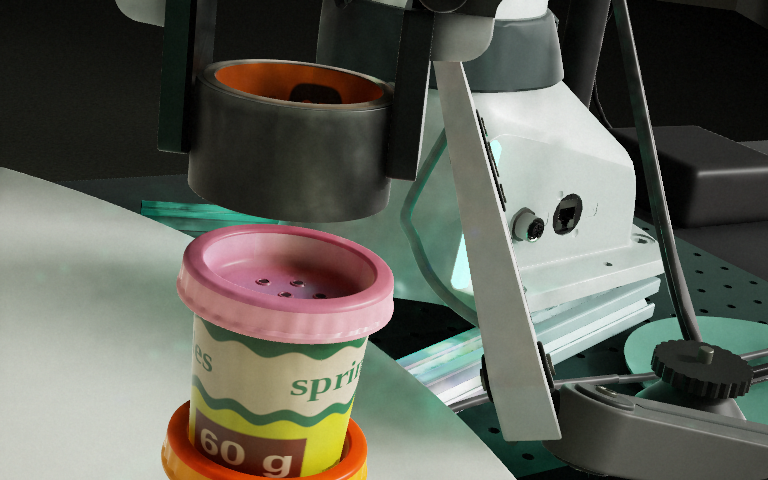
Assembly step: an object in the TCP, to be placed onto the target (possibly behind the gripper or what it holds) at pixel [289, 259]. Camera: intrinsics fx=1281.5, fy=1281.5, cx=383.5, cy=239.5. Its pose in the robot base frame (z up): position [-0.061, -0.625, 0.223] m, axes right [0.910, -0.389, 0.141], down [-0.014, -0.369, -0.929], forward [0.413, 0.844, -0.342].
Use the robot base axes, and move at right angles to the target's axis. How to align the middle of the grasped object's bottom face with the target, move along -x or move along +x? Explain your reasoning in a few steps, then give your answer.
Move right ≈ 2.2 mm, along [0.93, -0.37, 0.00]
Move farther from the camera ≈ 0.9 mm, along [0.37, 0.93, 0.00]
x: 2.2 × 0.93 + 0.9 × 0.37 = 2.4 mm
Answer: +x
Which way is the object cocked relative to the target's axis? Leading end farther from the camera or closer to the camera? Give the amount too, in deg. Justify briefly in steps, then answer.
Leading end at [288, 189]
20 mm back along its center line: [297, 105]
If it were straight, that would be at [299, 105]
The difference has a component of 0.2 px farther from the camera
At about 1.13 px/mm, that's 0.2 / 1.13 = 0.2 mm
Its tail end leans asin(0.2 / 20) = 1° that way, so its leading end points closer to the camera
Answer: 1° closer
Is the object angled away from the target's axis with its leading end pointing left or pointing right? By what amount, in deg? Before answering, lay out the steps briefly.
Leading end at [288, 189]
20 mm back along its center line: [297, 105]
If it were straight, that would be at [299, 105]
The difference has a component of 2.0 px left
At about 4.47 px/mm, that's 2.0 / 4.47 = 0.4 mm
Its tail end leans asin(0.4 / 20) = 1° that way, so its leading end points right
Answer: 1° right
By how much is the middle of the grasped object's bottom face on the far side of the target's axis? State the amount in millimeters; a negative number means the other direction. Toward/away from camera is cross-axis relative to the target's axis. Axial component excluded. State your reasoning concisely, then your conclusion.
Leading end at [288, 189], target at [289, 259]
Gap along the axis ≈ 17.4 mm
Pushed straight on, it lands at [280, 260]
Its miss has a component of 1.4 px closer to the camera
Scale that way ≈ 1.56 px/mm
Offset = 1.4 / 1.56 = 0.9 mm
Answer: -0.9
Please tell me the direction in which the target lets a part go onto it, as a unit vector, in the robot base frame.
[0.00, 0.00, -1.00]
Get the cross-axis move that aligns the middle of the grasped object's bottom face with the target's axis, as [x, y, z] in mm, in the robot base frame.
[2.3, 0.0, 0.0]
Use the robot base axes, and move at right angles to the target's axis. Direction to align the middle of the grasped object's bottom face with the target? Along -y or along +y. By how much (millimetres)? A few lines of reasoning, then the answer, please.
Move right ≈ 2.2 mm, along [0.93, -0.37, 0.00]
Move farther from the camera ≈ 0.9 mm, along [0.37, 0.93, 0.00]
y: 2.2 × -0.37 + 0.9 × 0.93 = 0.0 mm
Answer: 0.0 mm
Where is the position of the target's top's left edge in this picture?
[183, 246]
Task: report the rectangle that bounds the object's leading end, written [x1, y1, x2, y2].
[187, 159, 388, 224]
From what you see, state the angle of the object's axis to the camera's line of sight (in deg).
72
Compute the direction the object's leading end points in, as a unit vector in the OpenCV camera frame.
[-0.12, 0.93, 0.34]
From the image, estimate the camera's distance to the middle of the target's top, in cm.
30.2 cm
